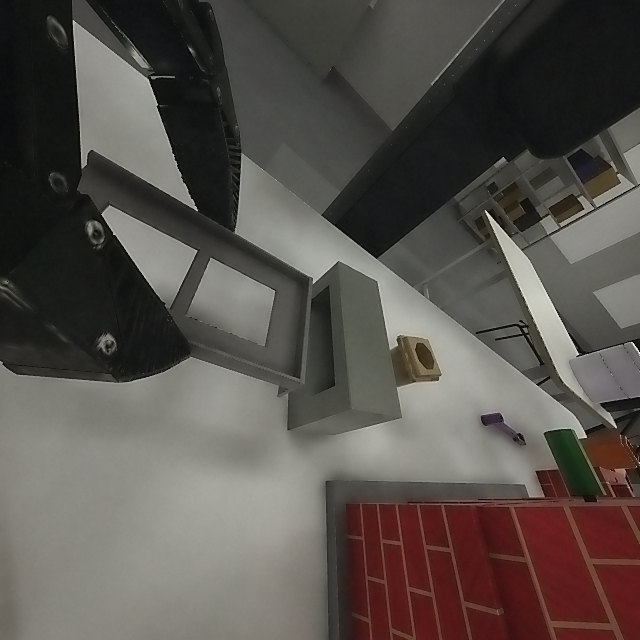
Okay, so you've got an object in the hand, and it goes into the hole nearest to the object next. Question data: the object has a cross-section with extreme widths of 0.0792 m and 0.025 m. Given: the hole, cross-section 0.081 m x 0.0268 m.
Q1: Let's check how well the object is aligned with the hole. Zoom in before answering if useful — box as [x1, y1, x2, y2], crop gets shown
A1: [80, 100, 440, 460]
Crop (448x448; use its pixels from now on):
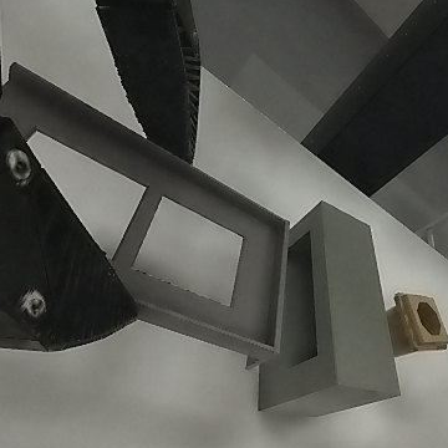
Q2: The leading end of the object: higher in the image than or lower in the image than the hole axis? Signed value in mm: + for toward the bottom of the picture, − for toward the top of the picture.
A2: 1.7
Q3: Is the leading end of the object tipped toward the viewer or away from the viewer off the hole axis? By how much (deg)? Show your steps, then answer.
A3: If it were straight, the object would be seen about 62° from end-on
It's seen about 65° from end-on
Its tail end leans 65 - 62 = 3° away from the viewer, so its leading end points toward the viewer
=> 3° toward
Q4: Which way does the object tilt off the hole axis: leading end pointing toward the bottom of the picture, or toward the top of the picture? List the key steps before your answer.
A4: Leading end at (271, 289)
50 mm back along its center line: (178, 247)
If it were straight, that would be at (175, 257)
The difference has a component of 11.3 px toward the top of the picture
At about 2.27 px/mm, that's 11.3 / 2.27 = 5.0 mm
Its tail end leans asin(5.0 / 50) = 6° that way, so its leading end points toward the bottom of the picture
=> down
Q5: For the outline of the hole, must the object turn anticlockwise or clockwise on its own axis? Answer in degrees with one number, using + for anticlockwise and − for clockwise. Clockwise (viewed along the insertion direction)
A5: -1
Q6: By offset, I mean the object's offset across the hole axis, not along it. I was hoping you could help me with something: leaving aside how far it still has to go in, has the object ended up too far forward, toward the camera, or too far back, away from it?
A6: forward
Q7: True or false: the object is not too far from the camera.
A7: True
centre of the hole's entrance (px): (299, 295)
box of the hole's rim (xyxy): [285, 229, 317, 369]
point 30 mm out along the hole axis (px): (255, 280)
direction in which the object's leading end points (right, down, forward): [0.79, 0.40, 0.47]
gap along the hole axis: 26.2 mm
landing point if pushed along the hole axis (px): (311, 302)
